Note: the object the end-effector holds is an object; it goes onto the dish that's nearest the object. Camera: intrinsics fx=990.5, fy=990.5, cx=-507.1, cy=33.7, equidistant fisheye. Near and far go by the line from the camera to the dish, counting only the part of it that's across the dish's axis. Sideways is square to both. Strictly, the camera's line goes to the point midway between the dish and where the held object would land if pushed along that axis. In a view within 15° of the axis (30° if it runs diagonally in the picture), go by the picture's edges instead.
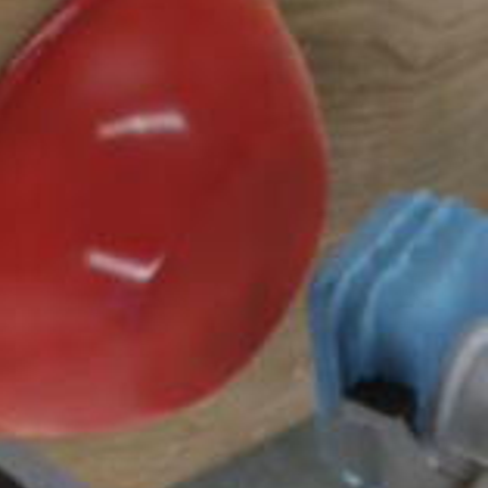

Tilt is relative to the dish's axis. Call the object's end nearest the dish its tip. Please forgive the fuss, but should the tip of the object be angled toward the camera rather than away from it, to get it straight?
Yes
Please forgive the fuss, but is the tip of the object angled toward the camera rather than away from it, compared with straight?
No
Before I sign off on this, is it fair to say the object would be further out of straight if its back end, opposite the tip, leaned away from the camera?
No
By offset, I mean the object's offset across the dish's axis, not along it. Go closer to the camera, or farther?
Farther.
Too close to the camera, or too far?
Too close.
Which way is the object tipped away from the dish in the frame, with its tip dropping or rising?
dropping
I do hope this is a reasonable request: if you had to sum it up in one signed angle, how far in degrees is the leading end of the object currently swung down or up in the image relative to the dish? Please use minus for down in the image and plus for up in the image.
-10.5°
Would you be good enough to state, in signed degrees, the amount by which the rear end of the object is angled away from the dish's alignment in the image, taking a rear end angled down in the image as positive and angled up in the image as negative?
-10.5°
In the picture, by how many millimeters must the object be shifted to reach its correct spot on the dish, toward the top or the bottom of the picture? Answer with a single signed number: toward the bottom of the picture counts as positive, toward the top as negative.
+6.5 mm
